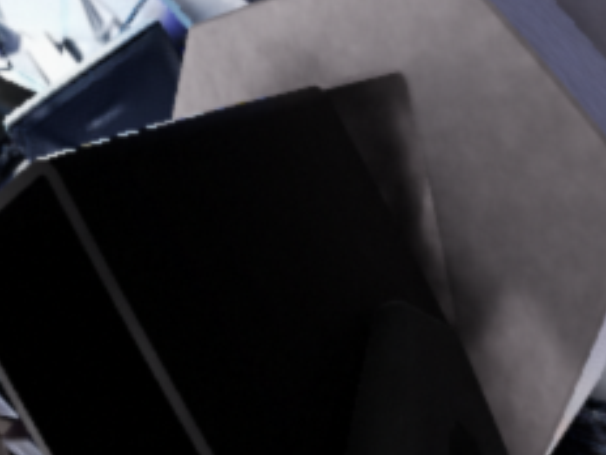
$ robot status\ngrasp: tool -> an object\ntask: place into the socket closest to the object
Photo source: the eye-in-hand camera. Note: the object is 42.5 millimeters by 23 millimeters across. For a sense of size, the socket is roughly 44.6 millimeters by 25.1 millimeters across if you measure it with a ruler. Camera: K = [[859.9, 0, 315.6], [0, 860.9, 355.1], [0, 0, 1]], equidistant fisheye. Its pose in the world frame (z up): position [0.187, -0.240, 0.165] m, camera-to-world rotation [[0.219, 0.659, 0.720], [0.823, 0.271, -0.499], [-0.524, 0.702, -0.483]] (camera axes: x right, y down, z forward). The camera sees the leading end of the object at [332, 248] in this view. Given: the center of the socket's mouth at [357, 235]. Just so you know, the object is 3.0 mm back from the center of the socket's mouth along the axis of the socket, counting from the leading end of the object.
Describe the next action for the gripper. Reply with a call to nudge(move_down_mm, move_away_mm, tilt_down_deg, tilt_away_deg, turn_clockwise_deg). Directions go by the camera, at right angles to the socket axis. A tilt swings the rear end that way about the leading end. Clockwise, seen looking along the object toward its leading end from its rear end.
nudge(-0.2, -2.9, -4, 0, 16)
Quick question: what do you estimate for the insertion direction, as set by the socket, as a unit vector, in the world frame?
[0.47, -0.07, -0.88]
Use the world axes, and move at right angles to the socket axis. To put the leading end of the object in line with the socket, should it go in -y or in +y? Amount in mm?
2 mm +y
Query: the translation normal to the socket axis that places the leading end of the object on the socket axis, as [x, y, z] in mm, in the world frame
[-1.5, 2.3, -1.0]
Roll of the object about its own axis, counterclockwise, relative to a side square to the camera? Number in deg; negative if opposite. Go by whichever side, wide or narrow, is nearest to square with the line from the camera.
-3
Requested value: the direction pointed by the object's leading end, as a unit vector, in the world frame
[0.43, -0.11, -0.90]
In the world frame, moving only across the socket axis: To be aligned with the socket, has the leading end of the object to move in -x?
yes
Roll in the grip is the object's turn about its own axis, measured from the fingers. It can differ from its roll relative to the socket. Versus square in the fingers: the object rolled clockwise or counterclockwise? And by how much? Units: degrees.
5° counterclockwise
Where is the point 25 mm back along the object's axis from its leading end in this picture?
[234, 307]
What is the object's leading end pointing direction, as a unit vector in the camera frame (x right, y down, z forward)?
[0.48, -0.38, 0.79]
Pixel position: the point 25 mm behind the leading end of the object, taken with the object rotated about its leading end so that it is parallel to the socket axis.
[227, 295]
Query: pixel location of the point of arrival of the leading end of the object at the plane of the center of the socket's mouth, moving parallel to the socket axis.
[342, 244]
